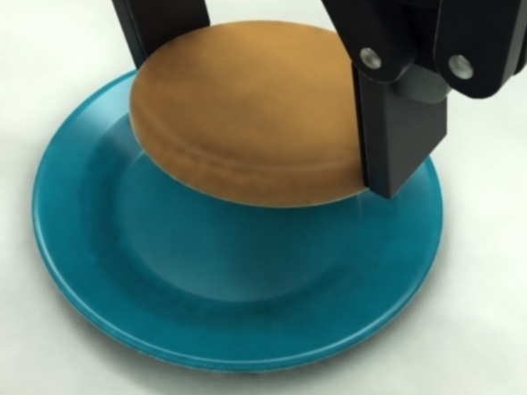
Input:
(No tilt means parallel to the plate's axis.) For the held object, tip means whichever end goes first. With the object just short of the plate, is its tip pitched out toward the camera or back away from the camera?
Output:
Out toward the camera
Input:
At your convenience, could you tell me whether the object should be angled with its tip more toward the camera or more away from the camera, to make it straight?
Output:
Away
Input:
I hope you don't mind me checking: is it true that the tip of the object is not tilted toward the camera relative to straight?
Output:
No
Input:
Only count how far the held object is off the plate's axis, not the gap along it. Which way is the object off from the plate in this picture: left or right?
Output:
right
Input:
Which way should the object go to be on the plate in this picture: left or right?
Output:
left
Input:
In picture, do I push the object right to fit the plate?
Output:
No
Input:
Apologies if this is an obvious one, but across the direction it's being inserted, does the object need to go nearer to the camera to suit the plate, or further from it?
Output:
nearer
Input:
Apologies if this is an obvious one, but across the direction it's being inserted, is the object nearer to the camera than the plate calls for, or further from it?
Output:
further
